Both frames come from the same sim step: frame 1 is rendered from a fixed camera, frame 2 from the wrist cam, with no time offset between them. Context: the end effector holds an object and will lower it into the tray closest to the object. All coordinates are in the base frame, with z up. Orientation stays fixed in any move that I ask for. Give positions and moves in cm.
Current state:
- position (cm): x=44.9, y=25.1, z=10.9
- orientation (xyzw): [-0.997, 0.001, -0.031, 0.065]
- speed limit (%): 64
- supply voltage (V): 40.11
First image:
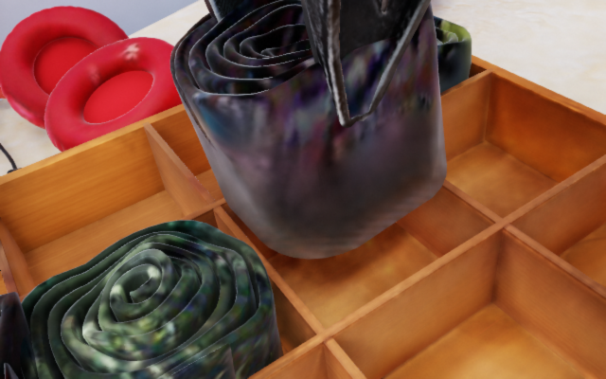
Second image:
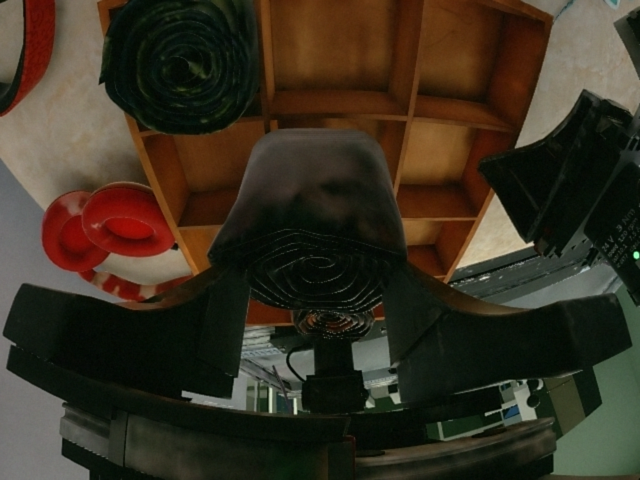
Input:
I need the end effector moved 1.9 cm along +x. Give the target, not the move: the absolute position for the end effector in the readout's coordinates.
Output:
x=46.8, y=25.1, z=10.9
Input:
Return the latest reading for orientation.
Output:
[-0.997, 0.001, -0.031, 0.065]
